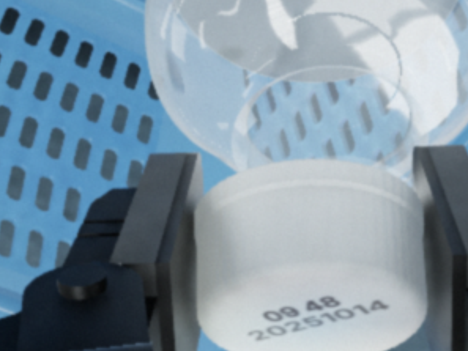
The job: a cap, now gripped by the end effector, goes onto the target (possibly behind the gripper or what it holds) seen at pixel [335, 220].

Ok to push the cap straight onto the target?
No. Swing the cap's back end 15° towards the camera, pivoting on its leading end. Move the cap 3.7 mm right and 6.5 mm away from the camera. Then slide it straight on.

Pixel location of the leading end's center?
(308, 219)

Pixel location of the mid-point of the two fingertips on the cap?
(309, 232)

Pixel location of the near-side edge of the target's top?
(332, 154)

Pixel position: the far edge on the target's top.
(338, 279)

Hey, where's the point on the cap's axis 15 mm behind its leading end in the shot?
(312, 324)

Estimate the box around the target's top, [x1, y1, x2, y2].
[247, 155, 423, 279]

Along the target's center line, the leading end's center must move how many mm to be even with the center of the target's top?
5.7 mm

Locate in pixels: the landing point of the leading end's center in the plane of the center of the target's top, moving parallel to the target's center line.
(307, 188)
